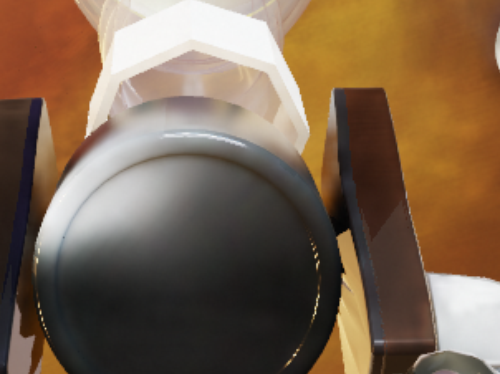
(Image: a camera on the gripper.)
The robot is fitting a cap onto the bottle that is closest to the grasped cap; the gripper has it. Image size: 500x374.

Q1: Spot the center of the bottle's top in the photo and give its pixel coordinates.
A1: [196, 141]
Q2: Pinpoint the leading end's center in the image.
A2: [186, 226]
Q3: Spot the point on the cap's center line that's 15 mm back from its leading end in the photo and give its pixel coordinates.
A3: [188, 275]
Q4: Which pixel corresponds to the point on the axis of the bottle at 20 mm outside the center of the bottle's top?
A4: [200, 229]
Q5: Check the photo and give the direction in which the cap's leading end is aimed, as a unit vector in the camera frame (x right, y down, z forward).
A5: [-0.06, -0.11, 0.99]
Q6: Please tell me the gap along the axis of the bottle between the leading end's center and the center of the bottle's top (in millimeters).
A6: 8 mm
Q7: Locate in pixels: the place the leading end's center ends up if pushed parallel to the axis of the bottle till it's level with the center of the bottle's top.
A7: [185, 194]
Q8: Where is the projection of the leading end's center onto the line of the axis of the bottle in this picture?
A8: [197, 172]
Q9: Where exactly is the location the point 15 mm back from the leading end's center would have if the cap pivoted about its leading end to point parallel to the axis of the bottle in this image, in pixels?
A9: [188, 302]
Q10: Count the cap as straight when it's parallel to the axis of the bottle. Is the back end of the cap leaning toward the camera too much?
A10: Yes
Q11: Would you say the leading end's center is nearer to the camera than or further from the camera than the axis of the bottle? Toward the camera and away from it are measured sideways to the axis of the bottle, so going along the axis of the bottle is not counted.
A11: Further
